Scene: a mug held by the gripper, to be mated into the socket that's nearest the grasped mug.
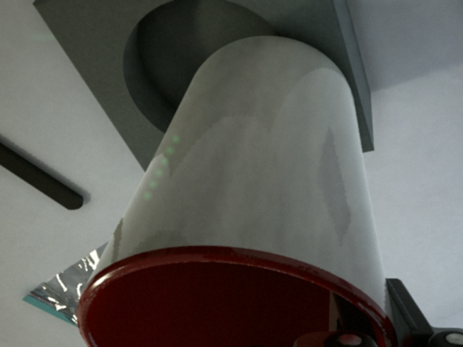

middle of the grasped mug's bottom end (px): x=271, y=107
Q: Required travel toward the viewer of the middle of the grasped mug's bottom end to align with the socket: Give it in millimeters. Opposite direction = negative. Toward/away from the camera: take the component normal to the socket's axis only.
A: 4.0
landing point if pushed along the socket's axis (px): x=271, y=105
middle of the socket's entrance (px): x=210, y=82
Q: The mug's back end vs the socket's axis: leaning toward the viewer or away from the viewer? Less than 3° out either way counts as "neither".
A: neither
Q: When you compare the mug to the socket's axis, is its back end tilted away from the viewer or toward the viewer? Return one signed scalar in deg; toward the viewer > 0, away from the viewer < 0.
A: -1
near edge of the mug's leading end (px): x=291, y=37
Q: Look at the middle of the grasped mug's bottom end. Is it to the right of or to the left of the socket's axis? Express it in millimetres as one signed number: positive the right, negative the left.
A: 25.9
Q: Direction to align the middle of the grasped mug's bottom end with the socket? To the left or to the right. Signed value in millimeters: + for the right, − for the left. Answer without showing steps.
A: -25.9
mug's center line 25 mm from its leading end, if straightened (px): x=265, y=147
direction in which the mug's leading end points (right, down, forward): [0.10, -0.73, 0.68]
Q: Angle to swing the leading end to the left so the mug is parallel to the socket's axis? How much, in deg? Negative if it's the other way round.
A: 0
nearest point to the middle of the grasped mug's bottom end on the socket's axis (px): x=210, y=84
